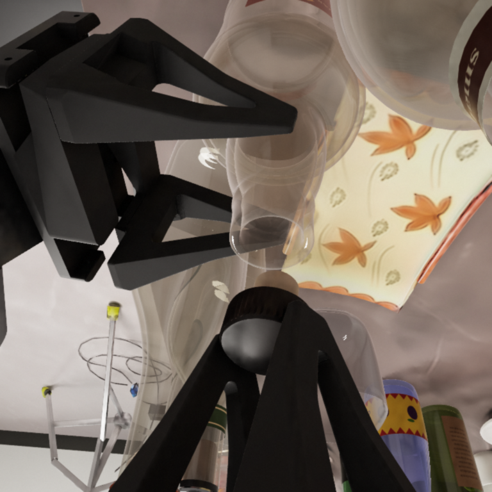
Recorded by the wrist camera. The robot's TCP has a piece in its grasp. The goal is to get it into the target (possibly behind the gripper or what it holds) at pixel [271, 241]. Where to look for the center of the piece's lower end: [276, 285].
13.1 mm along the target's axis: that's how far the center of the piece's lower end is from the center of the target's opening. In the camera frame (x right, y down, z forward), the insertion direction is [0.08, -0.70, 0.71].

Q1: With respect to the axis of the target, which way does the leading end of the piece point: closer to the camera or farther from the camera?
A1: Farther
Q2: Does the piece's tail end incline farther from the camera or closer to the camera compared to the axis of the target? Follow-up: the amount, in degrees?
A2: Closer, 6 degrees
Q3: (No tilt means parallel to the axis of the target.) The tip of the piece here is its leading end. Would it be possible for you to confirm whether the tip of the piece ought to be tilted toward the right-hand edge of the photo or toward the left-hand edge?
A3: It ought to be tilted toward the left-hand edge.
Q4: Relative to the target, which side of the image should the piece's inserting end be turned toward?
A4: Left
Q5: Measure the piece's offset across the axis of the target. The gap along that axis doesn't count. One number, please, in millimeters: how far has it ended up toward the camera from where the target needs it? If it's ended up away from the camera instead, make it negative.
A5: -8.2 mm
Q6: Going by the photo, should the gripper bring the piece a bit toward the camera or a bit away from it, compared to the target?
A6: A bit toward the camera, 8.2 mm.
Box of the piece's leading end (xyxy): [255, 268, 299, 301]
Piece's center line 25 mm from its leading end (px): [265, 342]
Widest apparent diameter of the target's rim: 65 px
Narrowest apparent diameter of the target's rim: 47 px
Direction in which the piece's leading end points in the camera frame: [0.19, -0.61, 0.77]
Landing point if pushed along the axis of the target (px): [277, 258]
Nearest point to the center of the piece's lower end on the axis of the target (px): [270, 269]
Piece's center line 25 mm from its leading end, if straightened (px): [274, 348]
